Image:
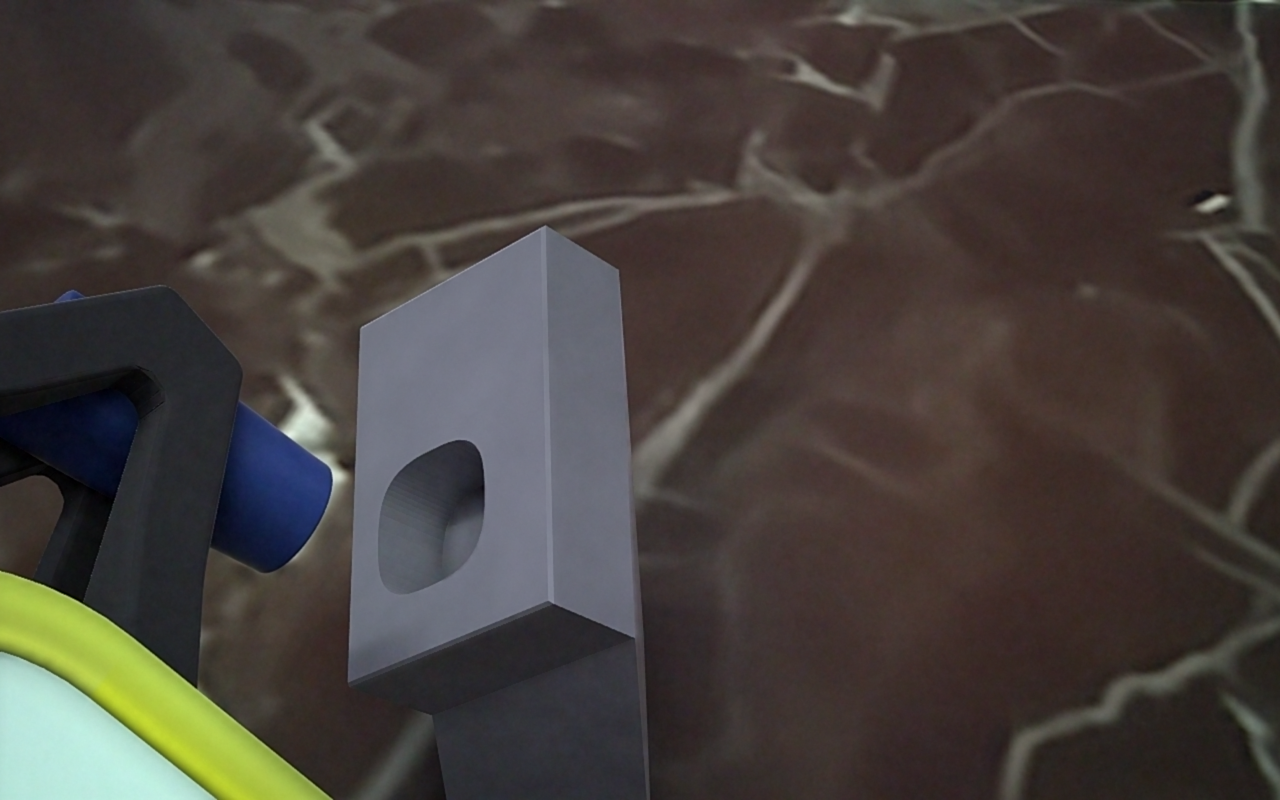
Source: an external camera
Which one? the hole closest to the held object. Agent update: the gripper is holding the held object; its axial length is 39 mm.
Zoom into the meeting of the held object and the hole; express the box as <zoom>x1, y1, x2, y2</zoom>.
<zoom>0, 60, 740, 800</zoom>
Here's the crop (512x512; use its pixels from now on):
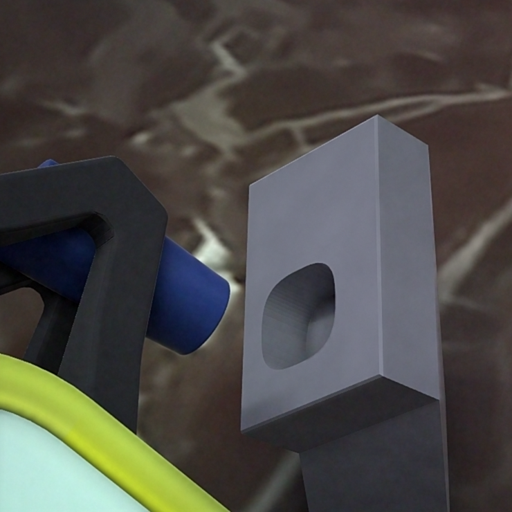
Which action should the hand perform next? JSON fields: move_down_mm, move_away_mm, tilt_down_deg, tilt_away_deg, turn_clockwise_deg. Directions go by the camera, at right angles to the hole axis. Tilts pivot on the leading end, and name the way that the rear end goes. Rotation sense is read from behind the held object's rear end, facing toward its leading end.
{"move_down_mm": -7.3, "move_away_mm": 11.8, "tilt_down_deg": 8, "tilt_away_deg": -12, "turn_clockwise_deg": 0}
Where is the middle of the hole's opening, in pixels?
(297, 315)
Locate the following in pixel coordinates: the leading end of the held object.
(203, 317)
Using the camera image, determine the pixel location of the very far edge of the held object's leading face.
(188, 311)
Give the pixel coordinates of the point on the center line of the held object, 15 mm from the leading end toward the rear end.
(136, 276)
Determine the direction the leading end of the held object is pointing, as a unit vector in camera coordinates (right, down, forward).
[0.71, 0.51, 0.48]
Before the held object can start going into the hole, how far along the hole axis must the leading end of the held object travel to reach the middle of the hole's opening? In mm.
29 mm
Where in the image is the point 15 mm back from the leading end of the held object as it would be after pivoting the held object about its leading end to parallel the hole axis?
(137, 290)
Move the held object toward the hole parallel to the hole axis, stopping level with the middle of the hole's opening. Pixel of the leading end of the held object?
(317, 364)
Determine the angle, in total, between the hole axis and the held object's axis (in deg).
14
